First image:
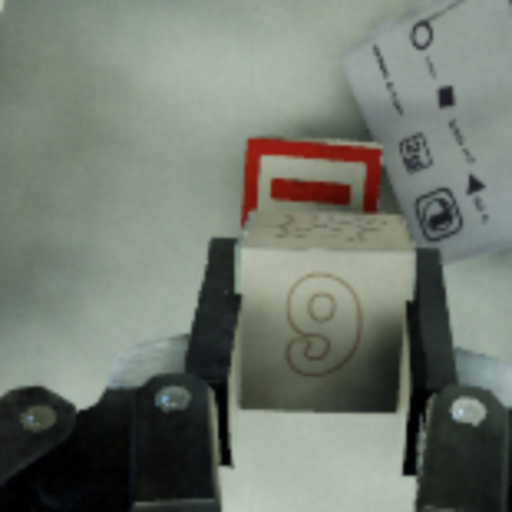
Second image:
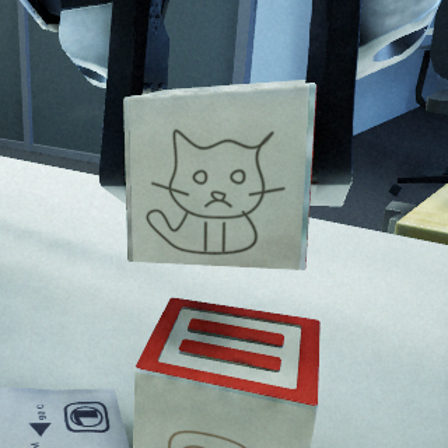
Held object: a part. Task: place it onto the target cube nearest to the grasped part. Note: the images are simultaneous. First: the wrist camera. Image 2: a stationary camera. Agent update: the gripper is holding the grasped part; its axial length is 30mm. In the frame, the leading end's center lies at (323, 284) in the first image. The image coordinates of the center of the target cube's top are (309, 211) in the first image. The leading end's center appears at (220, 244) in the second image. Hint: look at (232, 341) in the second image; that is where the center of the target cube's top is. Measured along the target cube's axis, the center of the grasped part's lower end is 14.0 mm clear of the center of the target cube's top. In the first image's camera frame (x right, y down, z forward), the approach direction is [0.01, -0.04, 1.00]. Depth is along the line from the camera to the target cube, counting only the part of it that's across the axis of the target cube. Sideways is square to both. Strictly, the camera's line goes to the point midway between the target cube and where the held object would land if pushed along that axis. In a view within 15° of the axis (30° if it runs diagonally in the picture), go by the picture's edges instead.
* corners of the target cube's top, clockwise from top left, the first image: (245, 136), (383, 147), (372, 286), (237, 274)
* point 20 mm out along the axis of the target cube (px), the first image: (300, 223)
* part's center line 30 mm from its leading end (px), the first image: (323, 333)
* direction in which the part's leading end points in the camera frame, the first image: [-0.05, -0.13, 0.99]
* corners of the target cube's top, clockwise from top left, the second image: (169, 295), (321, 318), (319, 404), (132, 366)
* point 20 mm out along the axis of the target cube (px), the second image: (241, 241)
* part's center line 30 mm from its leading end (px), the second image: (222, 88)
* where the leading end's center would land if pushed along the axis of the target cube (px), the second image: (214, 307)
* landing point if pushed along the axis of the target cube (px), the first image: (328, 272)

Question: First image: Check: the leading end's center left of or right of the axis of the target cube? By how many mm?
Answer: right, 4.0 mm

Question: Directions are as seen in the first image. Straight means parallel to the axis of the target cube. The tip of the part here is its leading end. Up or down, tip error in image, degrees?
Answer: Up 5°

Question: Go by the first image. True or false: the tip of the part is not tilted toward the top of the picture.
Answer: False

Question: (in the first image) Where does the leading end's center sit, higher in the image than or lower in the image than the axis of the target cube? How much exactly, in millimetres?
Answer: lower, 13.0 mm

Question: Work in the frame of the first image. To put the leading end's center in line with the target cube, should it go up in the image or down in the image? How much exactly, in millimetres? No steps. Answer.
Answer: up, 13.0 mm
